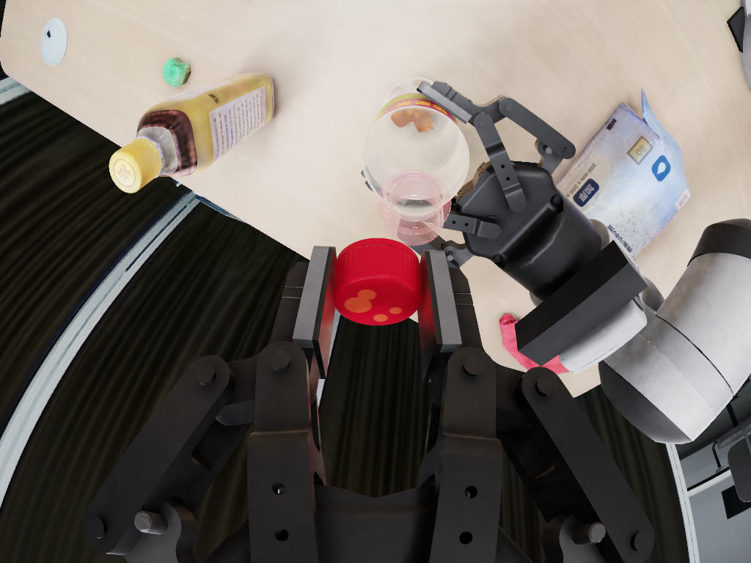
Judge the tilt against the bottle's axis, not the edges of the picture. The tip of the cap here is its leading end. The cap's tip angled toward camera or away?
toward

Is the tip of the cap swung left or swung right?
It's swung left.

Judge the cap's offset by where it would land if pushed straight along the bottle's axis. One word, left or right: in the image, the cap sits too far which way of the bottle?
left

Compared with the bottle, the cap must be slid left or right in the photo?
Right

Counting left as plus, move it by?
-12.2 mm

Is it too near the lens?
No

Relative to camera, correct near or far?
Near

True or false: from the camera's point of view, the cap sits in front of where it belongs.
False
